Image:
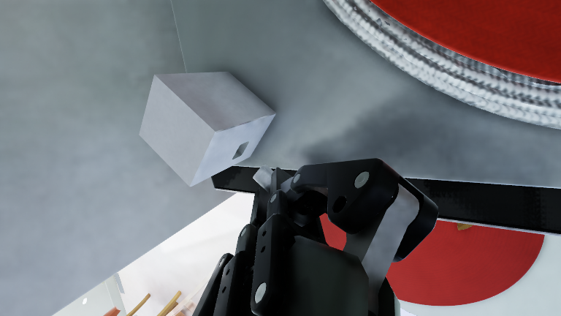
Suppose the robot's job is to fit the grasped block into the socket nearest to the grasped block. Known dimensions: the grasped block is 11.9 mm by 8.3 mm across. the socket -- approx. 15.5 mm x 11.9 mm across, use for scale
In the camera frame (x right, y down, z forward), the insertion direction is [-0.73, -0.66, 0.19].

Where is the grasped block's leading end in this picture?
[258, 170]

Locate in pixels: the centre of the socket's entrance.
[240, 150]

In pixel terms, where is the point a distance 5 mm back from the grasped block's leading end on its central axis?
[264, 175]

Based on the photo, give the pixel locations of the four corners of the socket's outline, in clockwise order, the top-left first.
[240, 144], [250, 140], [241, 155], [231, 160]

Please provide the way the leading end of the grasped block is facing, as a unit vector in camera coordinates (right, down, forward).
[-0.73, -0.67, 0.17]

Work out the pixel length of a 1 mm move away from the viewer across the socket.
0.5

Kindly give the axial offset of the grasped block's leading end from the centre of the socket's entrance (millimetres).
19.2

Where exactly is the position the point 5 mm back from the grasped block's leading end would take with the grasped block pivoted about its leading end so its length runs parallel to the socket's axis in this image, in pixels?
[264, 175]

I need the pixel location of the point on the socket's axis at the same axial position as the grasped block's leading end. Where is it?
[260, 168]

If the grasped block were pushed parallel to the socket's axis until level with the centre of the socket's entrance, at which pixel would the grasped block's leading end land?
[239, 152]

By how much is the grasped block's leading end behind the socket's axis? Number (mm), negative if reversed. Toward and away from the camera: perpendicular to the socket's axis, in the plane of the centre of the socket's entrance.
2.2

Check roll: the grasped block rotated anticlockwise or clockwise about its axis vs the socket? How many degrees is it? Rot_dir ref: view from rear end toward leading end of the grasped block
Unclear from this view: somewhere between 37.0° clockwise and 9.0° clockwise. A closer look or another angle would help.

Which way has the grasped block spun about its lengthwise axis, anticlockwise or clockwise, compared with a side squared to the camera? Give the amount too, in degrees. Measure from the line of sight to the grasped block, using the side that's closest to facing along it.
Hard to tell from this view: somewhere between 4.0° anticlockwise and 32.0° anticlockwise. A closer look or another angle would help.
